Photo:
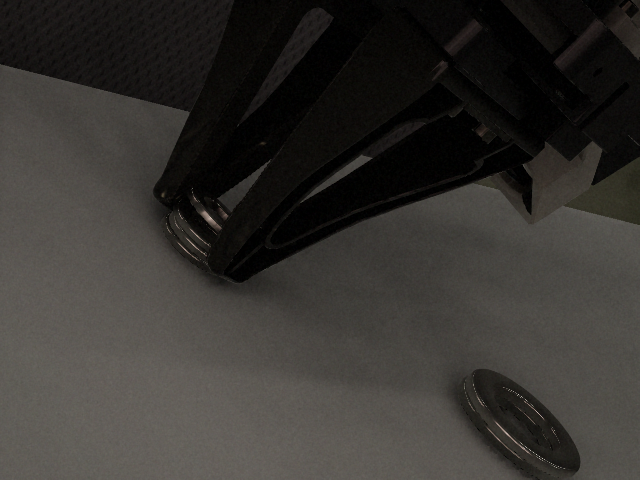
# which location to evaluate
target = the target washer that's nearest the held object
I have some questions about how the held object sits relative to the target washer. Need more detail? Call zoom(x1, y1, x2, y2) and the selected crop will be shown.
zoom(130, 160, 260, 290)
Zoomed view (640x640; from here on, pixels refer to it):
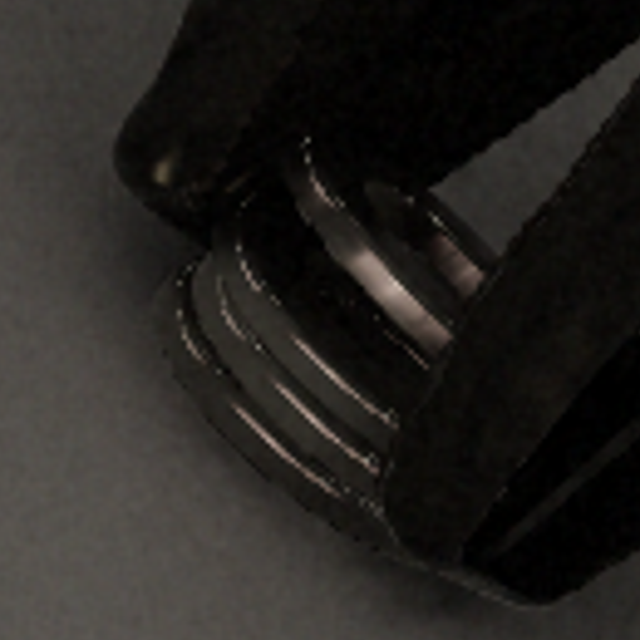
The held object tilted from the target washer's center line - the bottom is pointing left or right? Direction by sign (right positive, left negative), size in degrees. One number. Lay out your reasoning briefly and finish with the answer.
Bottom at (424, 294)
10 mm back along its center line: (575, 144)
If it were straight, that would be at (556, 136)
The difference has a component of 19.6 px right
At about 21.77 px/mm, that's 19.6 / 21.77 = 0.9 mm
Its rear end leans asin(0.9 / 10) = 5° that way, so its bottom points left
Final answer: -5
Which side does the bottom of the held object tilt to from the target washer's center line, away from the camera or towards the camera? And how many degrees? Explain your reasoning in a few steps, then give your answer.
If it were straight, the held object would be seen about 70° from end-on
It's seen about 78° from end-on
Its rear end leans 78 - 70 = 8° away from the camera, so its bottom points towards the camera
Final answer: 8° towards
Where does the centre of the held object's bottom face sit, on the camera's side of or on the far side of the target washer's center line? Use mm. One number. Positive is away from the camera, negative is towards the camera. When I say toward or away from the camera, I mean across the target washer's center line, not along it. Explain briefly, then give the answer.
Bottom at (424, 294), target washer at (404, 327)
Gap along the axis ≈ 2.0 mm
Pushed straight on, it lands at (397, 325)
Its miss has a component of 2.7 px towards the camera
Scale that way ≈ 7.32 px/mm
Offset = 2.7 / 7.32 = 0.4 mm
Final answer: -0.4
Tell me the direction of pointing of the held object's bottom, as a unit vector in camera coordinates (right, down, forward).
[-0.70, 0.69, 0.17]
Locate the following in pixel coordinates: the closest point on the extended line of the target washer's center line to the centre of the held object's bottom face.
(430, 296)
